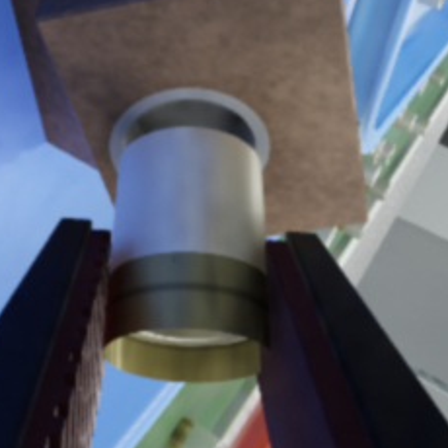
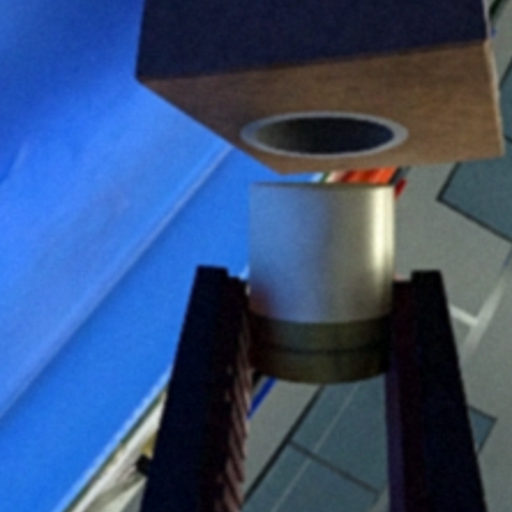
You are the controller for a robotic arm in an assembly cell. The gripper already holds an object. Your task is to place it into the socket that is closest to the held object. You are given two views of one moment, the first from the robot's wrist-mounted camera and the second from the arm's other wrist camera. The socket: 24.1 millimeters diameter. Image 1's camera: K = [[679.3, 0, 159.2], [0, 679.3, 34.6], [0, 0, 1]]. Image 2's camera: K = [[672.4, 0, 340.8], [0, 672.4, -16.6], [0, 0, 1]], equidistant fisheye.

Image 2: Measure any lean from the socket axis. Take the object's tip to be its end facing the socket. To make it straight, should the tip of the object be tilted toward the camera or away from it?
The tip should be tilted 14° away from the camera.

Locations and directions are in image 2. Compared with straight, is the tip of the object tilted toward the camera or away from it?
The tip is tilted 14° toward the camera.

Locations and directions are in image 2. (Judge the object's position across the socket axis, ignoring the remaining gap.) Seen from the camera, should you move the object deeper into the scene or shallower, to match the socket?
Deeper
